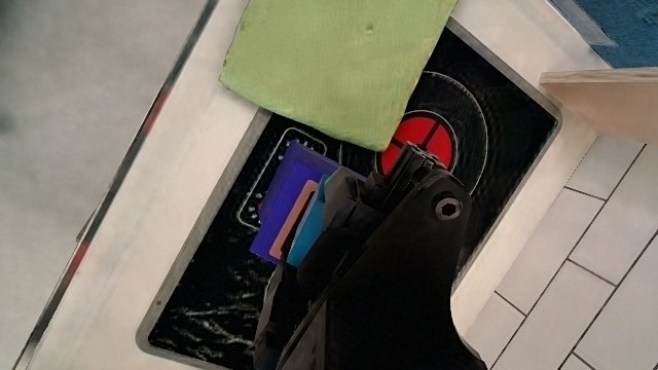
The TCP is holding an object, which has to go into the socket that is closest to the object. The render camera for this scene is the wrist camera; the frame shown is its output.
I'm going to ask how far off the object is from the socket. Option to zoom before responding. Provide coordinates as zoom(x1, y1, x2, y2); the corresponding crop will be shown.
zoom(200, 90, 450, 340)
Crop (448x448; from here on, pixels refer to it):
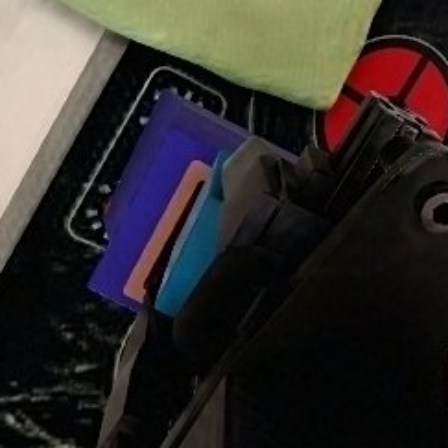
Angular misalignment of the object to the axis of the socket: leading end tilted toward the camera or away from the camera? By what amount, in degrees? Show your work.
If it were straight, the object would be seen about 20° from end-on
It's seen about 26° from end-on
Its back end leans 26 - 20 = 6° away from the camera, so its leading end points toward the camera
So: toward, 6°
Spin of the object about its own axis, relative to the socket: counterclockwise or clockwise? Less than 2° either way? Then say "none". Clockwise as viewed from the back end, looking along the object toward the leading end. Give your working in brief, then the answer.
Across its leading end, its midline runs from (196, 199) to (308, 249)
Matched to the socket, that would run from (197, 196) to (306, 252)
So it's rolled about 3° counterclockwise
So: counterclockwise
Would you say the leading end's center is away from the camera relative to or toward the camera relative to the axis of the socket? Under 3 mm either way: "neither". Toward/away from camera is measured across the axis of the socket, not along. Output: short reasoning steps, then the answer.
Leading end at (252, 224), socket at (229, 264)
Gap along the axis ≈ 4.9 mm
Pushed straight in, it lands at (252, 217)
Its miss has a component of 48.5 px toward the camera
Scale that way ≈ 3.67 px/mm
Offset = 48.5 / 3.67 = 13.2 mm
So: toward
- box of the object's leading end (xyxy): [172, 146, 336, 296]
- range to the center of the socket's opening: 17.2 cm
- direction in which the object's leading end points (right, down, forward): [0.07, -0.35, 0.93]
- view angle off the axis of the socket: 24°
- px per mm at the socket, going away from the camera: 3.6
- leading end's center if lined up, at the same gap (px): (228, 272)
